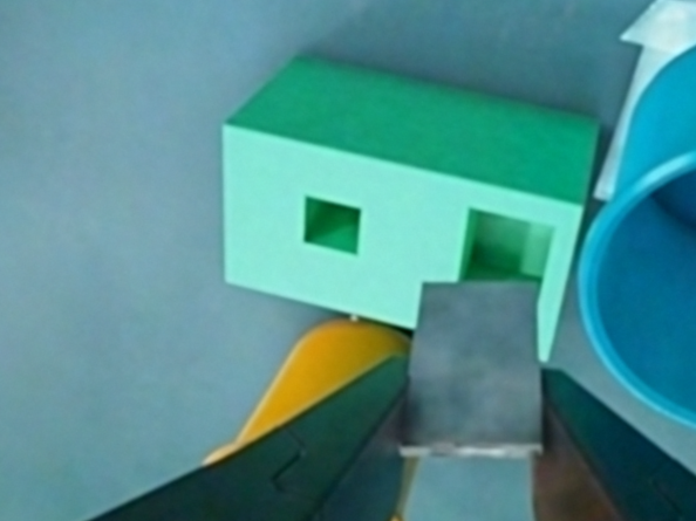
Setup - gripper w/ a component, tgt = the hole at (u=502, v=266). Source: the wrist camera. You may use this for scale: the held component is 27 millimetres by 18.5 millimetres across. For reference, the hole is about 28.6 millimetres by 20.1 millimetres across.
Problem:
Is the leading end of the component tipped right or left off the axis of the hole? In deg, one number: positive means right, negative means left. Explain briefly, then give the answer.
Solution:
Leading end at (481, 339)
30 mm back along its center line: (472, 505)
If it were straight, that would be at (436, 485)
The difference has a component of 40.6 px right
At about 7.32 px/mm, that's 40.6 / 7.32 = 5.5 mm
Its rear end leans asin(5.5 / 30) = 11° that way, so its leading end points left
Final answer: -11

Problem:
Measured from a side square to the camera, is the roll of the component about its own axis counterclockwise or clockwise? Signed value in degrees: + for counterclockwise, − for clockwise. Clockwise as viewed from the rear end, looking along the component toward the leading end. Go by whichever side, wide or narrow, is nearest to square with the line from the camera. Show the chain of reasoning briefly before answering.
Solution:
Across its leading end, its midline runs from (426, 338) to (536, 340)
Square to the camera, that would run from (426, 336) to (536, 342)
So it's rolled about 3° counterclockwise
Final answer: 3

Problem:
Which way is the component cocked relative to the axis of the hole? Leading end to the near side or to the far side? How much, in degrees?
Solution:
Near side, 4°

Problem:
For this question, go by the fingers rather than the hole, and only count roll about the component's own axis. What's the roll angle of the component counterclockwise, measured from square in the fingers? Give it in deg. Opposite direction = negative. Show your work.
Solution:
Across its leading end, its midline runs from (426, 338) to (536, 340)
Square in the fingers, that would run from (426, 334) to (536, 343)
So it's rolled about 5° counterclockwise
Final answer: 5

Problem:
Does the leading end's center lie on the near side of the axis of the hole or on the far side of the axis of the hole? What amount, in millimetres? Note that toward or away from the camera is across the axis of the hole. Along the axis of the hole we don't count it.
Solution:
Near side, 22.1 mm

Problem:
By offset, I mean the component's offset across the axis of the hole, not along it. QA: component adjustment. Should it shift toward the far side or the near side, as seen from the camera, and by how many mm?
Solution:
Far side, 22.1 mm

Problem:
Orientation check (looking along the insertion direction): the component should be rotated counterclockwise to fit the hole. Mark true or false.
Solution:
False

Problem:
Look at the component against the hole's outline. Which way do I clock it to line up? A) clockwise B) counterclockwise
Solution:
A
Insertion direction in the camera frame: [0.20, -0.45, 0.87]
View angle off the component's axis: 48°
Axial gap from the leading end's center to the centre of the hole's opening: 48.8 mm
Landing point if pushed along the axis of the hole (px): (527, 189)
